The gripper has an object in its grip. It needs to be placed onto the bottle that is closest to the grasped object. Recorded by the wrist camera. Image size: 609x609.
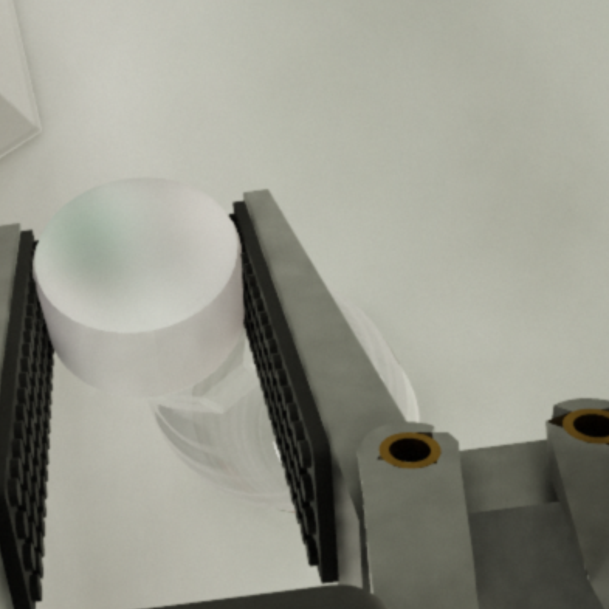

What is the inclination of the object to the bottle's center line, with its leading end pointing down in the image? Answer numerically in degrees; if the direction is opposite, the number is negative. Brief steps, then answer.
Leading end at (146, 320)
10 mm back along its center line: (140, 284)
If it were straight, that would be at (129, 309)
The difference has a component of 26.3 px up in the image
At about 6.0 px/mm, that's 26.3 / 6.0 = 4.4 mm
Its tail end leans asin(4.4 / 10) = 26° that way, so its leading end points down in the image
So: 26
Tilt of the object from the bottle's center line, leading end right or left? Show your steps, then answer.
Leading end at (146, 320)
10 mm back along its center line: (140, 284)
If it were straight, that would be at (129, 309)
The difference has a component of 9.6 px right
At about 5.89 px/mm, that's 9.6 / 5.89 = 1.6 mm
Its tail end leans asin(1.6 / 10) = 9° that way, so its leading end points left
So: Left
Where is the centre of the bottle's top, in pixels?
(182, 331)
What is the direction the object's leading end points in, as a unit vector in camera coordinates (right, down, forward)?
[0.10, 0.64, 0.76]
